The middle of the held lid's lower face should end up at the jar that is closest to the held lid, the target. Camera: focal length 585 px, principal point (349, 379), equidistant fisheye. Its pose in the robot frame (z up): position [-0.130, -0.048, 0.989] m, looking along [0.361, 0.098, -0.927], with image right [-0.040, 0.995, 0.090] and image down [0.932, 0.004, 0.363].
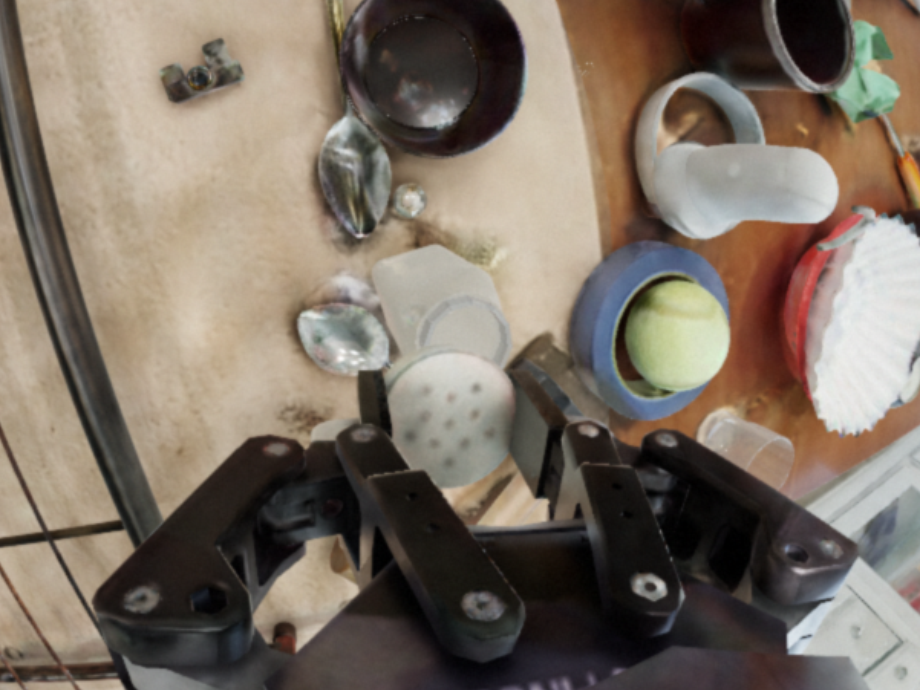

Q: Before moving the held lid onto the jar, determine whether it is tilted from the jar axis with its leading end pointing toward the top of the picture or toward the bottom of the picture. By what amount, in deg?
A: down, 12.2 degrees
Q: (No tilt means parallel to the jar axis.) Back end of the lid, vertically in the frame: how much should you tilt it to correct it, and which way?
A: 12.2°, down
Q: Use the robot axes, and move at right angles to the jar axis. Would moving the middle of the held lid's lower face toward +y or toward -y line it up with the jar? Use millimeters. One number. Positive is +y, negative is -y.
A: 22.1
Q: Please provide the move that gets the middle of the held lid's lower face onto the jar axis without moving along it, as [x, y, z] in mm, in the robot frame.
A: [-5.5, 22.1, 0.0]
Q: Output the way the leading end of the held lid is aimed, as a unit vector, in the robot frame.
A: [0.21, 0.06, -0.98]
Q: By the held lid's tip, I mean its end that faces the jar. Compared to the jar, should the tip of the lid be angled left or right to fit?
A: Left.
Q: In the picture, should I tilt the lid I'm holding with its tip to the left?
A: Yes
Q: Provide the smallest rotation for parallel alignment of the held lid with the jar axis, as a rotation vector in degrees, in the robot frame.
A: [-3, 12, 0]
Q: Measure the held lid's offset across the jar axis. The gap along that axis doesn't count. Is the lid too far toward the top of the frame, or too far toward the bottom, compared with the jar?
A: Too far toward the bottom
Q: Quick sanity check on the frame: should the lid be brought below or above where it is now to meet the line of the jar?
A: Above
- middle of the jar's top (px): (469, 346)
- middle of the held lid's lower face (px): (439, 409)
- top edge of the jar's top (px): (472, 300)
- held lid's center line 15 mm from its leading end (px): (449, 421)
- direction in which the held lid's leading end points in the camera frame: [-0.04, -0.16, 0.99]
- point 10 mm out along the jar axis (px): (476, 354)
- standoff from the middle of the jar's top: 46.1 mm
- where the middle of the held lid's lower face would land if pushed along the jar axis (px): (411, 359)
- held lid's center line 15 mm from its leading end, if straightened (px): (451, 431)
